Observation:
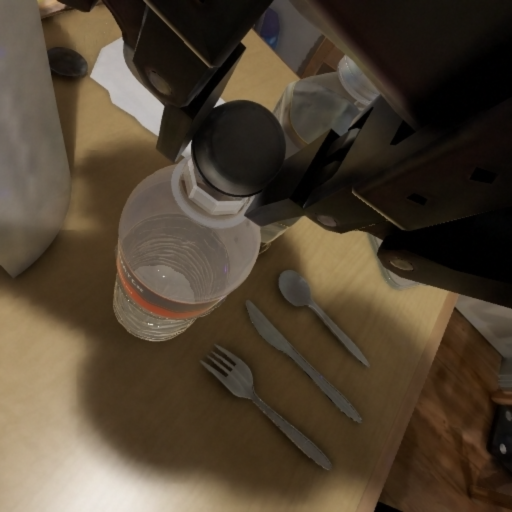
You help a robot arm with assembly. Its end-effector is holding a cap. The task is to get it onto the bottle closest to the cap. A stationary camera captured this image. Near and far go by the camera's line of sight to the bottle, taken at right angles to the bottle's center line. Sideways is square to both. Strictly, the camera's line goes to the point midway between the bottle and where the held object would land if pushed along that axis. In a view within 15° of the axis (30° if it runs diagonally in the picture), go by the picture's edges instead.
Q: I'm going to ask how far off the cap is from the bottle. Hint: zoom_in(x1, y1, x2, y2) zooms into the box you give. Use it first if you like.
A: zoom_in(160, 90, 320, 250)
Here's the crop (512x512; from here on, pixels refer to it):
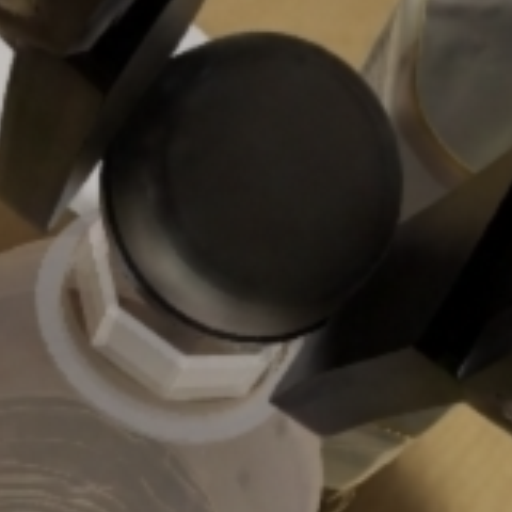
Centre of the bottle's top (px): (202, 269)
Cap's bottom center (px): (245, 201)
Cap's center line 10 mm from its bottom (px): (275, 175)
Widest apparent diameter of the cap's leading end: 300 px
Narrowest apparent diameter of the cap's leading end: 275 px
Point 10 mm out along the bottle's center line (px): (232, 212)
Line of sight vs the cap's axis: 21°
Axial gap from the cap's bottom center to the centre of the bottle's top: 7.4 mm
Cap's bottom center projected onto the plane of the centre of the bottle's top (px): (222, 243)
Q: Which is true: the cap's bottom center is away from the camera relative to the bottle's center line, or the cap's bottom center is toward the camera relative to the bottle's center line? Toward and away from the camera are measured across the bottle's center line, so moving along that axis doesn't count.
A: Away
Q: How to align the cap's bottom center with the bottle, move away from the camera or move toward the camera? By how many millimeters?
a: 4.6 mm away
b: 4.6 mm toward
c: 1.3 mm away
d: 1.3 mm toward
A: b
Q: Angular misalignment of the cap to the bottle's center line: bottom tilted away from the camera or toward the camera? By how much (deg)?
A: Away, 23°
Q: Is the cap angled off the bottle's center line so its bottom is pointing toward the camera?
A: No
